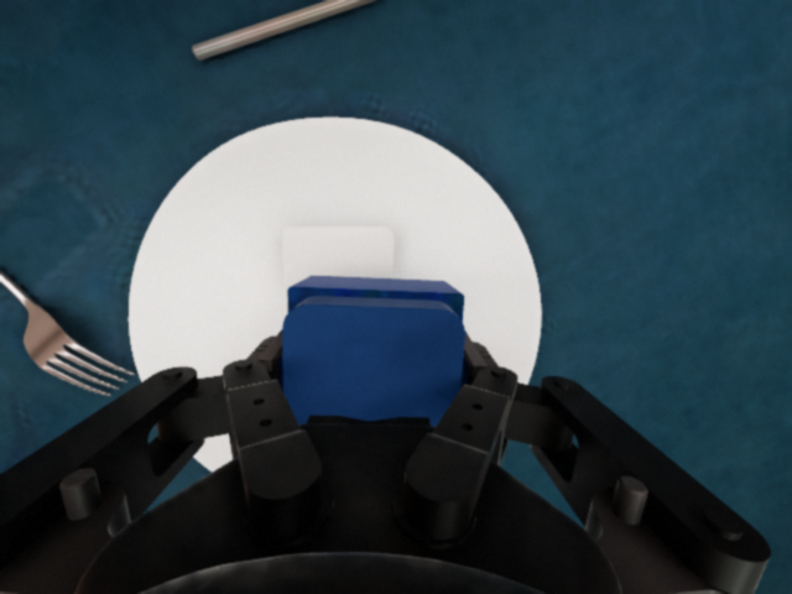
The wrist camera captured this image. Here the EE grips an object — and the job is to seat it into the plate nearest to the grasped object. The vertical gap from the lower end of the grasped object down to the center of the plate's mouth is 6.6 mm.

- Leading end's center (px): (376, 343)
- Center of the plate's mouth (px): (340, 335)
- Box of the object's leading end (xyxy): [309, 275, 446, 407]
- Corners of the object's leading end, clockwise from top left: (309, 275), (446, 280), (437, 407), (309, 403)
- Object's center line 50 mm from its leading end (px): (372, 388)
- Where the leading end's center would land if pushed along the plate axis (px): (376, 339)
